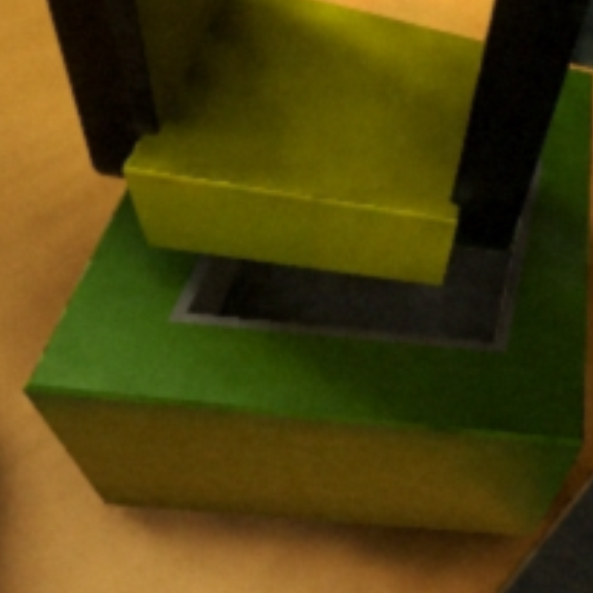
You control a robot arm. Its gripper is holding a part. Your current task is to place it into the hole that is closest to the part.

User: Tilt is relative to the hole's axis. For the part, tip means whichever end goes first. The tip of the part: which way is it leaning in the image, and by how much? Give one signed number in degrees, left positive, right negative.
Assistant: 2°
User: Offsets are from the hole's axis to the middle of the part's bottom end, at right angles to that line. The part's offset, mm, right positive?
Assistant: -5.0 mm
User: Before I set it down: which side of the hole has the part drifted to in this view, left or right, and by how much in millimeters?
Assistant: Left, 5.0 millimeters
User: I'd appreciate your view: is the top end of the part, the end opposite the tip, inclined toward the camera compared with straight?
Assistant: Yes
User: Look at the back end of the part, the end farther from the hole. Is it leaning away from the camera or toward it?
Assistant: Toward it
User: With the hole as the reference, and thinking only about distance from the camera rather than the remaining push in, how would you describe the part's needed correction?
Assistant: Closer to the camera
